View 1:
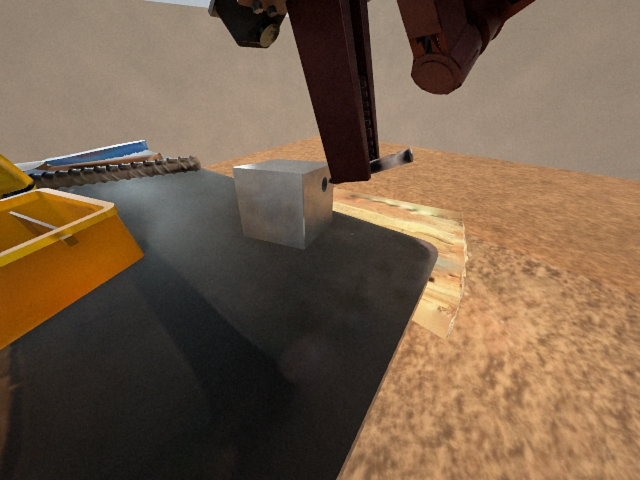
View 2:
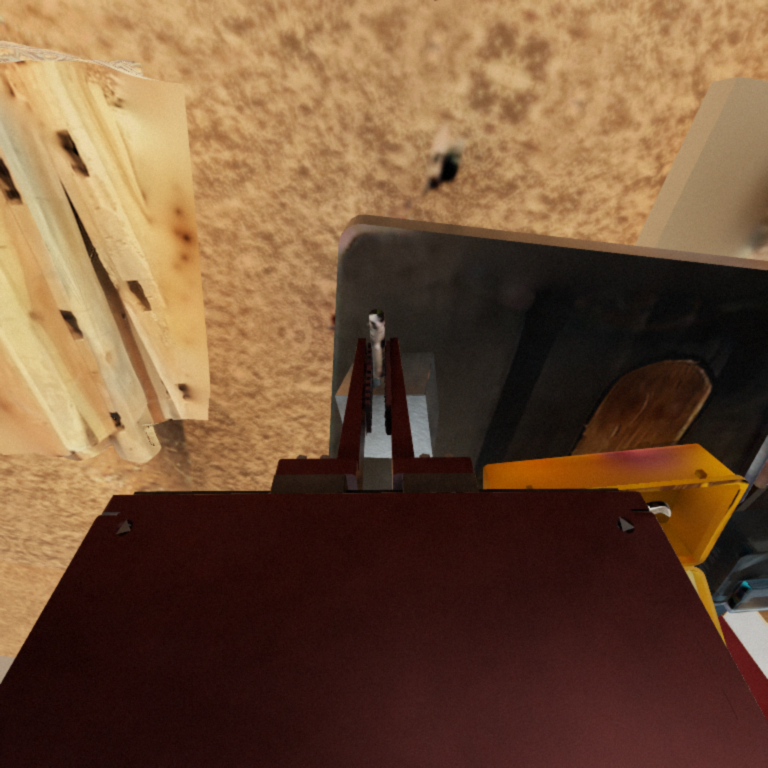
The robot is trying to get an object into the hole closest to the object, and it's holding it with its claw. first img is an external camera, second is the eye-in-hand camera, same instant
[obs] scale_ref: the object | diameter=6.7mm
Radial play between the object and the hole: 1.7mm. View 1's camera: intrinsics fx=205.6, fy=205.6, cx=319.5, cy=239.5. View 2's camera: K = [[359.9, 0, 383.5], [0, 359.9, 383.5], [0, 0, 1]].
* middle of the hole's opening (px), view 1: (324, 184)
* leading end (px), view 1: (328, 181)
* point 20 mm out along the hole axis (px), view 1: (353, 187)
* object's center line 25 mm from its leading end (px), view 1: (363, 170)
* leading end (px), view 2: (379, 378)
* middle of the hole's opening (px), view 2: (372, 382)
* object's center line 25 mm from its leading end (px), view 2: (378, 351)
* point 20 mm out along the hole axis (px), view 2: (366, 352)
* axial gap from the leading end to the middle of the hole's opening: 4.9 mm
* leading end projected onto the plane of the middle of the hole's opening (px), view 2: (380, 386)
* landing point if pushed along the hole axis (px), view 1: (321, 181)

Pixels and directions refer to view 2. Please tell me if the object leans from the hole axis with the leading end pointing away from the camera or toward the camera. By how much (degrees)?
25° away

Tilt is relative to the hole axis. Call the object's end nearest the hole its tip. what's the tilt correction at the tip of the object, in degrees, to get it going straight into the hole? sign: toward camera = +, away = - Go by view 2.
+25°

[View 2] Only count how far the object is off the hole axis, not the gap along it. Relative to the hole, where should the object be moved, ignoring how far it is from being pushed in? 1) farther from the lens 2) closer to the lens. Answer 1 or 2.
1

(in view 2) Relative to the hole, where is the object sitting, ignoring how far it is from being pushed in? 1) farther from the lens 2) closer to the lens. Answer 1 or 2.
2

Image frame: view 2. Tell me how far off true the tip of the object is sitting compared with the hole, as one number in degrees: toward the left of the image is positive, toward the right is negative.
4°

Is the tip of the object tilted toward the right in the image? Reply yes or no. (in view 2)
no

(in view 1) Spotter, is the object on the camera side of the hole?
Yes

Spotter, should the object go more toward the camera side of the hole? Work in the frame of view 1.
No
